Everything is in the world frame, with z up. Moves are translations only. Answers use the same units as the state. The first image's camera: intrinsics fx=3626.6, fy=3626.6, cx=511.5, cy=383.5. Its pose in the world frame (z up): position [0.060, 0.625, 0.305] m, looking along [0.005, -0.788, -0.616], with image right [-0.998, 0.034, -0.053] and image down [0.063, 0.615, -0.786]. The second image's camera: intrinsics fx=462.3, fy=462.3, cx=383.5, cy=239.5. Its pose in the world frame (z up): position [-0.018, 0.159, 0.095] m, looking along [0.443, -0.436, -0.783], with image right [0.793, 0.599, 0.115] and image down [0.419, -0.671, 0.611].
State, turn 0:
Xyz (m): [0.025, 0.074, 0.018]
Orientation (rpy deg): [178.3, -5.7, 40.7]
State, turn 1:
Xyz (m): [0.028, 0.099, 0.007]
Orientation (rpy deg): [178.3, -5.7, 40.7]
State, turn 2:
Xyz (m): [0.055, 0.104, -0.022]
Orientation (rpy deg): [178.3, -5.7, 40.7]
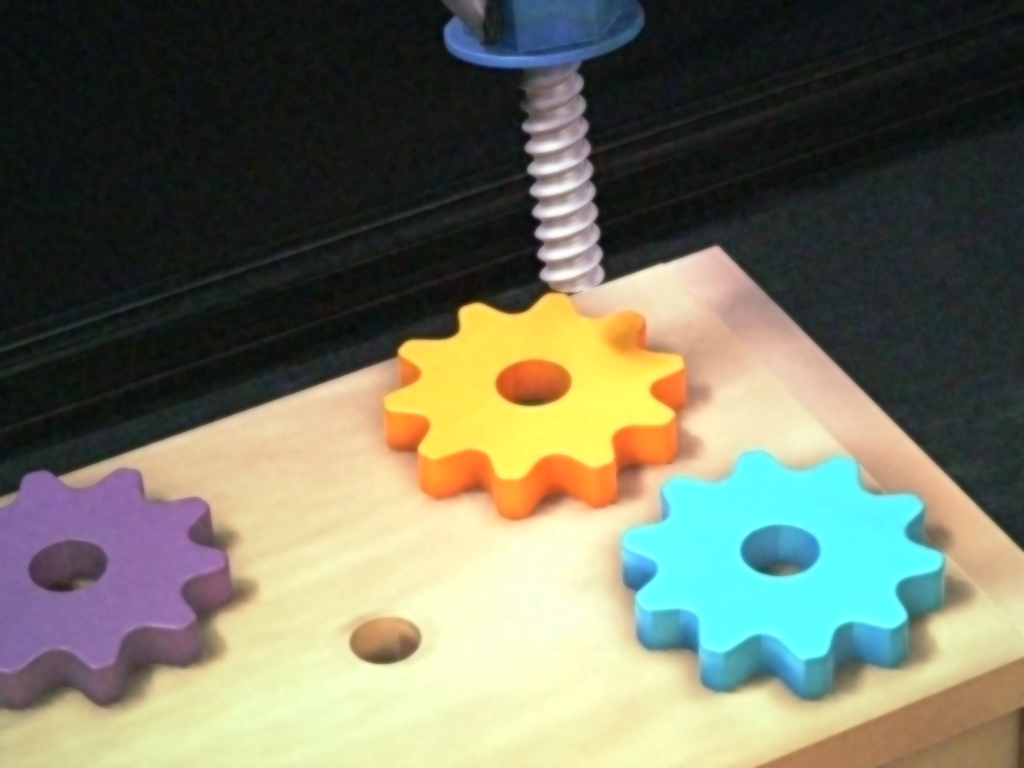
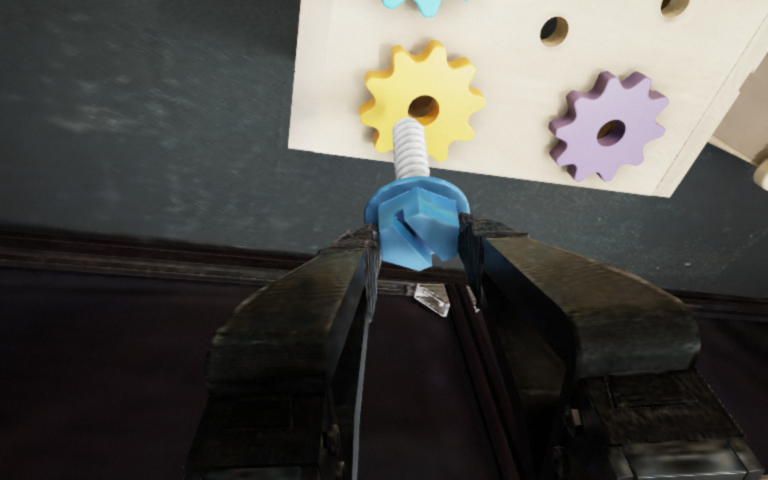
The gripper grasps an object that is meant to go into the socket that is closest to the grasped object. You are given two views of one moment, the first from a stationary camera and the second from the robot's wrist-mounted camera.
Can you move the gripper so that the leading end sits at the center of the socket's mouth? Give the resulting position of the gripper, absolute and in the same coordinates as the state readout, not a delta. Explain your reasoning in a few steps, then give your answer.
Now at [0.055, 0.104, -0.022]
Move by [0.008, 0.006, -0.017]
x: 0.055 + 0.008 = 0.063
y: 0.104 + 0.006 = 0.110
z: -0.022 - 0.017 = -0.039
Answer: [0.063, 0.110, -0.039]

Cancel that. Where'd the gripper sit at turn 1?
[0.028, 0.099, 0.007]

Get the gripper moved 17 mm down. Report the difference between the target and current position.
[0.000, 0.000, -0.017]
